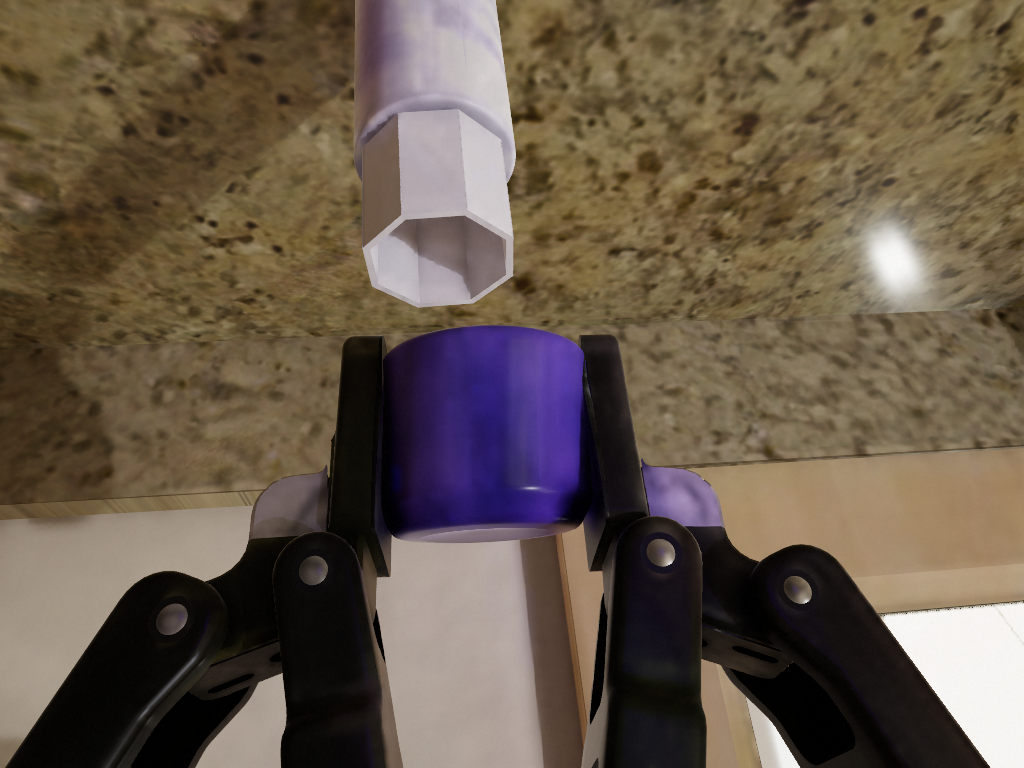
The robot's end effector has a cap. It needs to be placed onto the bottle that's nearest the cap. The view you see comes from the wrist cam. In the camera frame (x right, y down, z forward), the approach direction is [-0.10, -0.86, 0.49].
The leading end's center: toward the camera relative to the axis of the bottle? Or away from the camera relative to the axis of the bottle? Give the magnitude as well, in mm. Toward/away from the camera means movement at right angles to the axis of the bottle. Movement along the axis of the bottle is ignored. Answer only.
toward, 4.3 mm
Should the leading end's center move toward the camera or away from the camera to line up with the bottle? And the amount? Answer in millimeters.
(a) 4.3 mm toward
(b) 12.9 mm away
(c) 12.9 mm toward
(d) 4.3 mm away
d
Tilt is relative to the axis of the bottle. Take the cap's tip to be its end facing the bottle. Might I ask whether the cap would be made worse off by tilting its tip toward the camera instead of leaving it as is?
Yes
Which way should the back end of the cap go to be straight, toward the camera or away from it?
Toward the camera, by 13°.
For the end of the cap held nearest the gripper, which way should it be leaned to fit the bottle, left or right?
right
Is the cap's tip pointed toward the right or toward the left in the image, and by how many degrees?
Toward the right, 2°
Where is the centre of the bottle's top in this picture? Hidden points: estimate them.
x=440, y=263
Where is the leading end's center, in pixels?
x=483, y=357
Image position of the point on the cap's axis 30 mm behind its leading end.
x=490, y=526
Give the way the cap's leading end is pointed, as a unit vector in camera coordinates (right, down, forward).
[-0.05, -0.96, 0.28]
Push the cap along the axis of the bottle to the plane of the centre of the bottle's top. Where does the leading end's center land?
x=473, y=246
